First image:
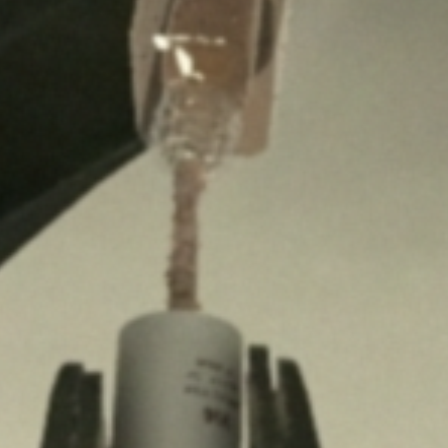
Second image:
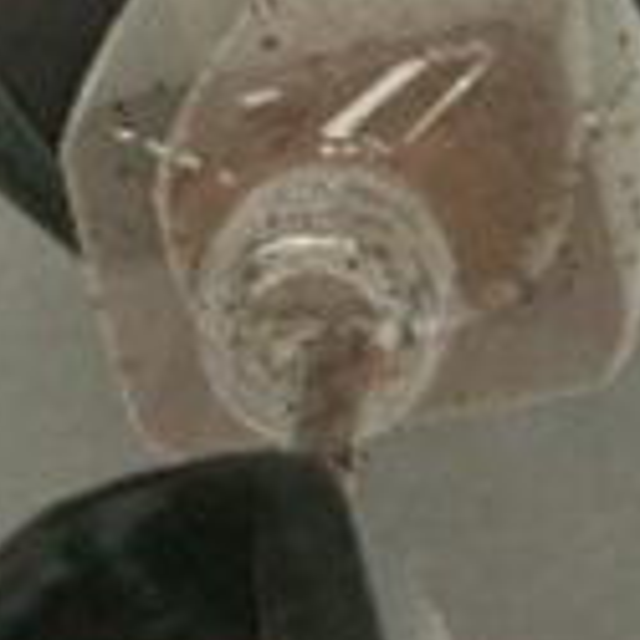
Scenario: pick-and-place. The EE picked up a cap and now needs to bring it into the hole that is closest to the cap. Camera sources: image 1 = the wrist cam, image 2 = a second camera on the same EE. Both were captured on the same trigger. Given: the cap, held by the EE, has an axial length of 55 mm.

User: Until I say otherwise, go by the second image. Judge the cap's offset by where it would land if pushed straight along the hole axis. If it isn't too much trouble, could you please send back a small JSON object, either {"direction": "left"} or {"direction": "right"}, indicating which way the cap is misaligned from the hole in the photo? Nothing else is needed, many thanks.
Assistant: {"direction": "right"}
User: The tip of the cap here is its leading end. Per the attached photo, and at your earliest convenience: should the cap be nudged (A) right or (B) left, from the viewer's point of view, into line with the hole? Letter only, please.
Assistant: B
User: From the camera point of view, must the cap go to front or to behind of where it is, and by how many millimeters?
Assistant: To behind, 0.8 mm
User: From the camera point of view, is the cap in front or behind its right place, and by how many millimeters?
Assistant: In front, 0.8 mm
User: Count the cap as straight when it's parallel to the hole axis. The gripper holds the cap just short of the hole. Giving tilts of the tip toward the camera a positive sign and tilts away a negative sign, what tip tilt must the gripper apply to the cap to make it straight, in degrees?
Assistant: -5°
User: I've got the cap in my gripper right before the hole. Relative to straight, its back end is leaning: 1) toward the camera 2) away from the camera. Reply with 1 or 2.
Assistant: 2
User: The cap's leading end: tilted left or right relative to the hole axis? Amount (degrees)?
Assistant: 3° left
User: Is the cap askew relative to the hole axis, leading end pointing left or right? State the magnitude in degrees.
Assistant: 3° left
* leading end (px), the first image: (189, 161)
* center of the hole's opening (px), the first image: (189, 161)
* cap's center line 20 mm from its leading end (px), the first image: (183, 299)
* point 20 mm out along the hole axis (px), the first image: (166, 295)
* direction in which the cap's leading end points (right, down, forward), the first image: [0.04, -0.84, 0.55]
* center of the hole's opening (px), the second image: (314, 340)
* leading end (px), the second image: (351, 348)
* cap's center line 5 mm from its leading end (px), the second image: (338, 405)
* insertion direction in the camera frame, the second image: [0.13, -0.16, 0.98]
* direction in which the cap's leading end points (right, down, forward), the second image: [0.11, -0.26, 0.96]
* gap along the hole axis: 1.3 mm
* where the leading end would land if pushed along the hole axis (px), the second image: (355, 336)
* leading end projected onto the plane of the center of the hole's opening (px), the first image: (190, 153)
